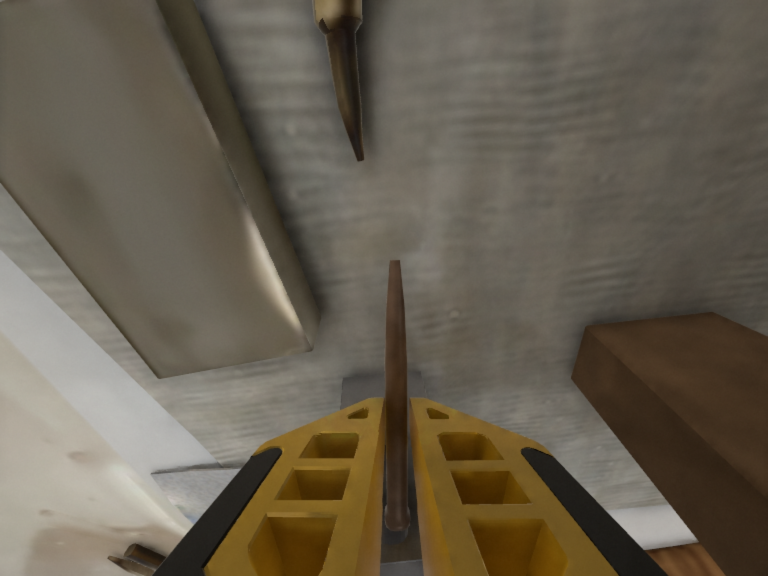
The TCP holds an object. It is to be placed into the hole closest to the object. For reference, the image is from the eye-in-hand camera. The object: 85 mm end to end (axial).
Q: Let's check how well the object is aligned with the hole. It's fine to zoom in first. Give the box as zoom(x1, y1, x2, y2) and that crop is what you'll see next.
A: zoom(320, 436, 460, 576)
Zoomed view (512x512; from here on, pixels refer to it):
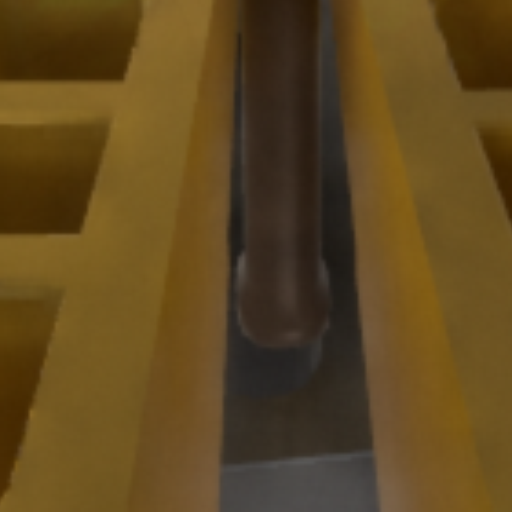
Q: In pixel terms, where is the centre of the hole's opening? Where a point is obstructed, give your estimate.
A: (263, 325)
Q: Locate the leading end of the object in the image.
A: (282, 311)
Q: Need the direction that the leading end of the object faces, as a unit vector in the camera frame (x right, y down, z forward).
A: [0.02, 0.98, 0.18]
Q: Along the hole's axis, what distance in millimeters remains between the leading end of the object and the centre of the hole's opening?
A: 2 mm
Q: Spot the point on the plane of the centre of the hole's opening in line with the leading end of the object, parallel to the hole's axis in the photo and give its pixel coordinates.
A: (283, 321)
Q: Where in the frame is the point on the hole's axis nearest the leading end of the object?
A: (262, 315)
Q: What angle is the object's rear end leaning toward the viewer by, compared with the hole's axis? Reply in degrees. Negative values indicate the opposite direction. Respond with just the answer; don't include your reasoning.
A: -18.8
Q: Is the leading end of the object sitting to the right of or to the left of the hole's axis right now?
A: Right
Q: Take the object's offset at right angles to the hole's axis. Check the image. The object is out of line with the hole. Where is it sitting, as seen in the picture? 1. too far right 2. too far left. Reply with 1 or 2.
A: 1
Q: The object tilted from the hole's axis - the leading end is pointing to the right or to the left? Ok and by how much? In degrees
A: Left, 2.3 deg
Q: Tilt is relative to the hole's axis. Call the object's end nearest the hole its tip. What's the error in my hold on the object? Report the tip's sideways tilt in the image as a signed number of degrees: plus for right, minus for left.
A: -2.3°
